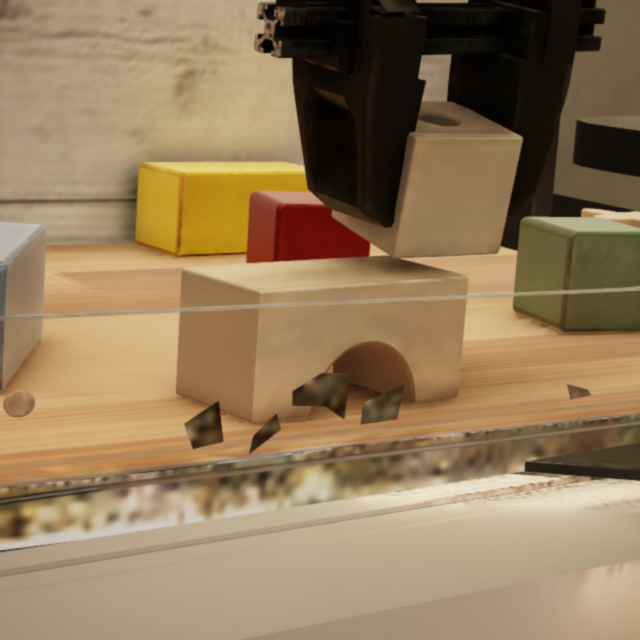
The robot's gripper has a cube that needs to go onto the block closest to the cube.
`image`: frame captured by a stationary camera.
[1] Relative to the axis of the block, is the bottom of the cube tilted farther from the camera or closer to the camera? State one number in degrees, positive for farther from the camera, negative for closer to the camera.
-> 10

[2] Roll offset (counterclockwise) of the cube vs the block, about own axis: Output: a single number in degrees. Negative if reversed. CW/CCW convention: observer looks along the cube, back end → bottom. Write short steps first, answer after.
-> Across its bottom, its midline runs from (360, 237) to (466, 234)
Matched to the block, that would run from (365, 241) to (460, 231)
So it's rolled about 8° clockwise
Answer: -8

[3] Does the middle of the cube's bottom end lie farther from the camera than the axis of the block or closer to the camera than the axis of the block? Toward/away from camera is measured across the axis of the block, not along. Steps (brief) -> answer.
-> Bottom at (414, 236), block at (328, 271)
Gap along the axis ≈ 6.0 mm
Pushed straight on, it lands at (412, 260)
Its miss has a component of 16.5 px farther from the camera
Scale that way ≈ 0.68 px/mm
Offset = 16.5 / 0.68 = 24.3 mm
Answer: farther

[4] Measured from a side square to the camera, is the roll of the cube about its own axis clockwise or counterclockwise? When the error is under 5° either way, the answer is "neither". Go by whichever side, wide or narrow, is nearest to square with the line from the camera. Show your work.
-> Across its bottom, its midline runs from (360, 237) to (466, 234)
Square to the camera, that would run from (351, 224) to (477, 247)
So it's rolled about 36° counterclockwise
Answer: counterclockwise

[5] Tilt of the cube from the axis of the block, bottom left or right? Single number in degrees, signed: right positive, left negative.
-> -5

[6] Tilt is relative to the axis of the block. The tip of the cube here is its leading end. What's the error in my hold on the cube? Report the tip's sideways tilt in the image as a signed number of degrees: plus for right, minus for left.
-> -5°

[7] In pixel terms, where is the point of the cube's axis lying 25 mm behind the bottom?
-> (432, 134)

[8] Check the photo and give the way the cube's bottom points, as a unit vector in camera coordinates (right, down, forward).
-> [-0.15, 0.92, 0.35]

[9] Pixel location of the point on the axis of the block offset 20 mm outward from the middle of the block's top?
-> (335, 182)

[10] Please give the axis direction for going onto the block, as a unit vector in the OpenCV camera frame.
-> [-0.07, 0.98, 0.19]

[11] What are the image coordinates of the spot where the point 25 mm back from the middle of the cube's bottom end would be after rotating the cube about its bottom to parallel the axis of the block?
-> (422, 130)

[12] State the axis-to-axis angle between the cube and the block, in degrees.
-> 11°
